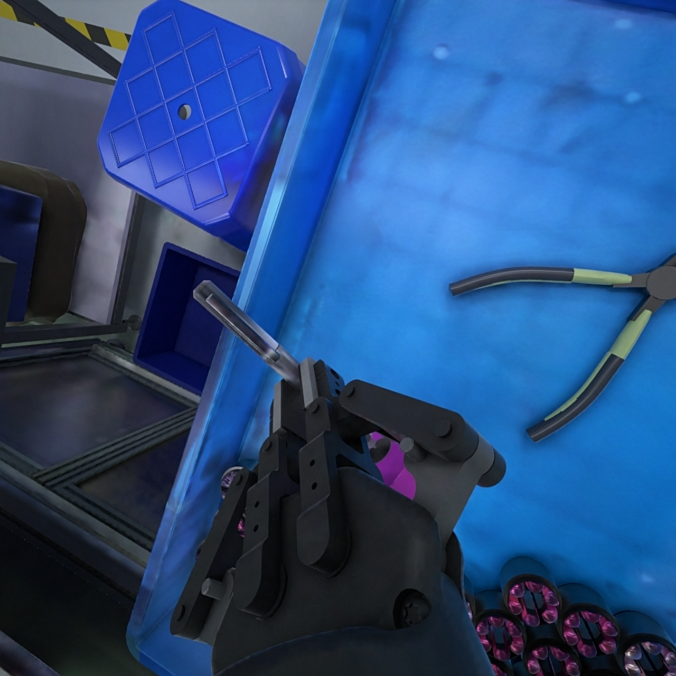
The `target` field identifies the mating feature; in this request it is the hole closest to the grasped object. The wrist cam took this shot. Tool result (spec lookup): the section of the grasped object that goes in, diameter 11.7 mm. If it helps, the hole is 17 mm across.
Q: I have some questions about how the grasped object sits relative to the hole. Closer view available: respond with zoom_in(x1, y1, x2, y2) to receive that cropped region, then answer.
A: zoom_in(330, 400, 430, 500)
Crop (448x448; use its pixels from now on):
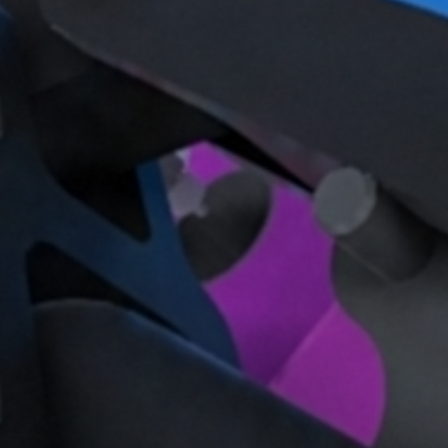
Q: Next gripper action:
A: Move the grasped object 0.0020 m away from the camera. Then slide it straight in.
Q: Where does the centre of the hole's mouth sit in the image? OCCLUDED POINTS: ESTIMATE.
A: (219, 225)
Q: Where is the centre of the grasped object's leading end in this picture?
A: (206, 213)
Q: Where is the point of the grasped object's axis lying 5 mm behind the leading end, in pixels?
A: (180, 190)
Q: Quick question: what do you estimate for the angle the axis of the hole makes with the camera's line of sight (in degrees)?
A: 57.4°
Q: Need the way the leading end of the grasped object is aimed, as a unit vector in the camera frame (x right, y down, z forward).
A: [0.68, 0.67, 0.30]
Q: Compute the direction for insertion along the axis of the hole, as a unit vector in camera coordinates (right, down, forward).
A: [0.67, 0.68, 0.29]
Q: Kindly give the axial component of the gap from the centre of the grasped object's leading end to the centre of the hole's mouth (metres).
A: 0.0038 m
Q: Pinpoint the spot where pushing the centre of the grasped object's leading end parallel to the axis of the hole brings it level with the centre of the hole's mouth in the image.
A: (225, 231)
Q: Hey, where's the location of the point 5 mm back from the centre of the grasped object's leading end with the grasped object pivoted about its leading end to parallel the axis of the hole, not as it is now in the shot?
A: (180, 190)
